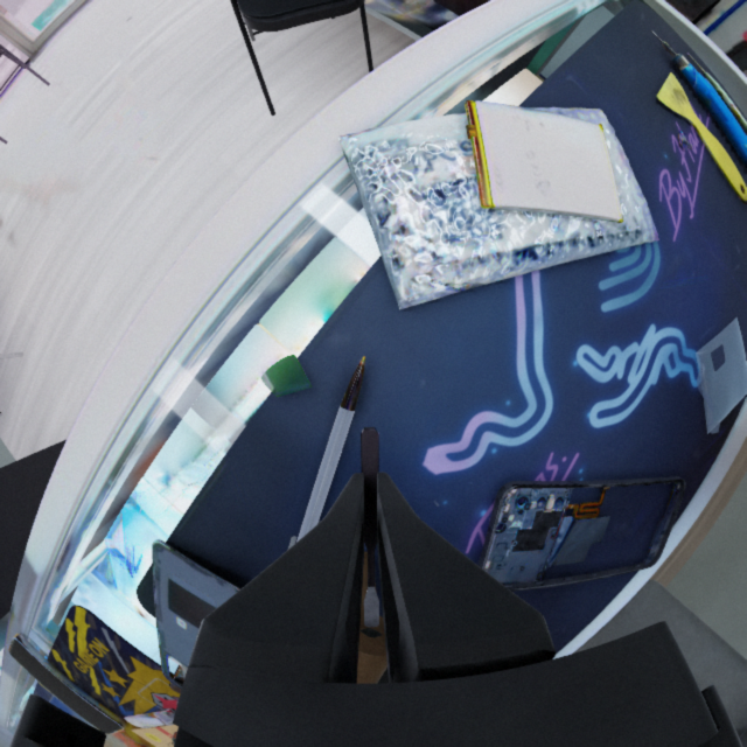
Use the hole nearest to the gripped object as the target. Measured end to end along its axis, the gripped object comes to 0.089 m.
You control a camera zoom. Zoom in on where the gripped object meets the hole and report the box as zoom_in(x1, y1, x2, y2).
zoom_in(330, 560, 450, 680)
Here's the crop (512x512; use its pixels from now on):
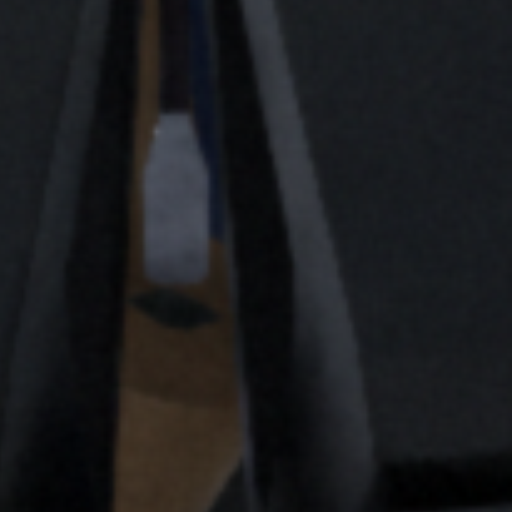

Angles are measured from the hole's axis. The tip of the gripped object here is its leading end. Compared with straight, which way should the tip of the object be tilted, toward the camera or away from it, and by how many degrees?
Toward the camera, 10°

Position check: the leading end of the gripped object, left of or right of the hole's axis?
left

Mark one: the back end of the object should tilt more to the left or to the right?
right

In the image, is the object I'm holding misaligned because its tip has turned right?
Yes

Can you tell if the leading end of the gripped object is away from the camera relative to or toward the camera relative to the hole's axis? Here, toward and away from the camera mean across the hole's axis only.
away

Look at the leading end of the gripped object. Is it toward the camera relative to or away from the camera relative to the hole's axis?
away
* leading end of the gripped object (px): [177, 283]
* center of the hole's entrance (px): [174, 309]
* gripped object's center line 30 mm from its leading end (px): [174, 70]
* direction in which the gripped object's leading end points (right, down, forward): [0.00, 0.98, 0.17]
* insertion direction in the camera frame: [-0.31, 0.95, 0.09]
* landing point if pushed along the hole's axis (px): [171, 294]
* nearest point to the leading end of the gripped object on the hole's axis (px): [180, 298]
